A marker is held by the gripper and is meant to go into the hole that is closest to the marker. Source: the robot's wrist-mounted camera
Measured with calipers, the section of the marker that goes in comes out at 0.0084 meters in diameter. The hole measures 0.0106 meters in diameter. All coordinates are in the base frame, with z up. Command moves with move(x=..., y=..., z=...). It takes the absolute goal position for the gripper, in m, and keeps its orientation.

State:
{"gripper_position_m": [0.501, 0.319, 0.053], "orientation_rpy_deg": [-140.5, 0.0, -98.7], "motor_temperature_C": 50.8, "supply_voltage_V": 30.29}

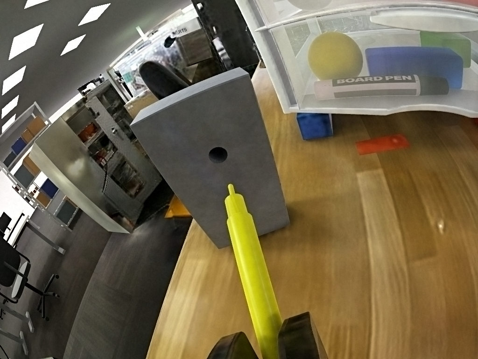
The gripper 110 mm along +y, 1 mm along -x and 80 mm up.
move(x=0.500, y=0.429, z=0.133)
